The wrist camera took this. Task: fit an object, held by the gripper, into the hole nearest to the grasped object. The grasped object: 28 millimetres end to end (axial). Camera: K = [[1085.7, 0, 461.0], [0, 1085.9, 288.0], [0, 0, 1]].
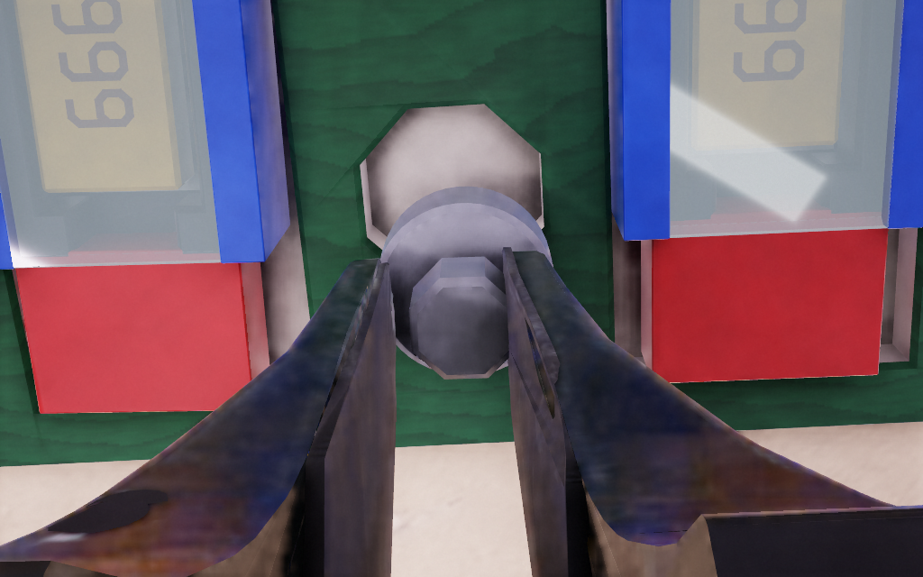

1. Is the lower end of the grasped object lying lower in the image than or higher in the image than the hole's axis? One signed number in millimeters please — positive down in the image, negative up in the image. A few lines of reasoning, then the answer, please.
Leading end at (466, 267), hole at (451, 197)
Gap along the axis ≈ 11.4 mm
Pushed straight in, it lands at (467, 247)
Its miss has a component of 49.3 px down in the image
Scale that way ≈ 5.98 px/mm
Offset = 49.3 / 5.98 = 8.2 mm
Final answer: 8.2
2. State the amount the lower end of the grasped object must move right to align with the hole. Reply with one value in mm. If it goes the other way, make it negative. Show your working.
Leading end at (466, 267), hole at (451, 197)
Gap along the axis ≈ 11.4 mm
Pushed straight in, it lands at (467, 247)
Its miss has a component of 15.9 px right
Scale that way ≈ 6.17 px/mm
Offset = 15.9 / 6.17 = 2.6 mm
Final answer: -2.6
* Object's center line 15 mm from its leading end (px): (465, 299)
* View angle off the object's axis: 17°
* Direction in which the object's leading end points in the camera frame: [0.01, -0.31, 0.95]
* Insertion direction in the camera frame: [0.03, -0.31, 0.95]
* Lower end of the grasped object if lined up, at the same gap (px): (449, 215)
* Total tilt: 1°
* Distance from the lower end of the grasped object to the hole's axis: 8.6 mm
